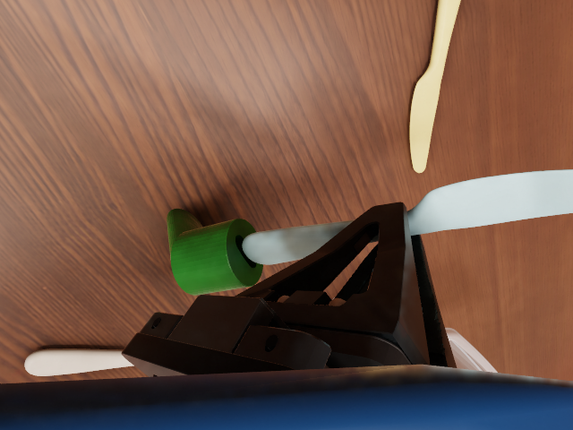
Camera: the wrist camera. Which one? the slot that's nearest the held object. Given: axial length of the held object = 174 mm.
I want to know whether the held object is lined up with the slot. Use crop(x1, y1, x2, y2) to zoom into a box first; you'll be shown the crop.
crop(180, 150, 350, 320)
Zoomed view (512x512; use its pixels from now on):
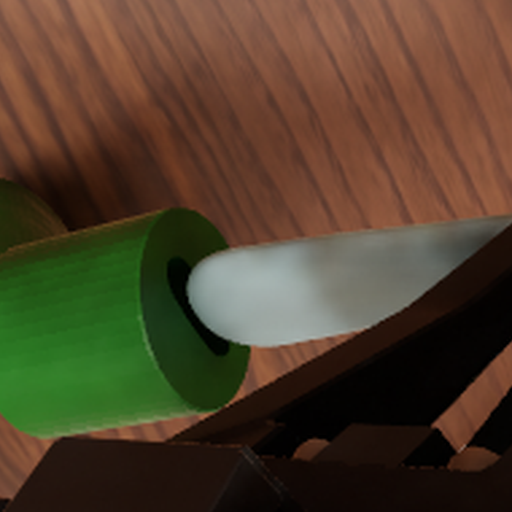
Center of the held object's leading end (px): (199, 307)
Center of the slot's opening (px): (199, 307)
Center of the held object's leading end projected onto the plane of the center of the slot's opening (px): (198, 307)
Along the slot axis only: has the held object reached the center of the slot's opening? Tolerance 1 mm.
Yes
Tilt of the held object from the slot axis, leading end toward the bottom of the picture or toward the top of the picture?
Up
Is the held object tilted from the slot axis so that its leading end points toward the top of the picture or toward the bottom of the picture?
Up
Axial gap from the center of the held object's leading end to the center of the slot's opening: 0 mm
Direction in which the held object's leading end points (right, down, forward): [-0.81, 0.18, 0.56]
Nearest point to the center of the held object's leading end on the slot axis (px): (200, 307)
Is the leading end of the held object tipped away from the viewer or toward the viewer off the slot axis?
Away
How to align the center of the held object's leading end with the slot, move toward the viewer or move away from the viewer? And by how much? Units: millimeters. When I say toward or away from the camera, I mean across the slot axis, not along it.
0 mm
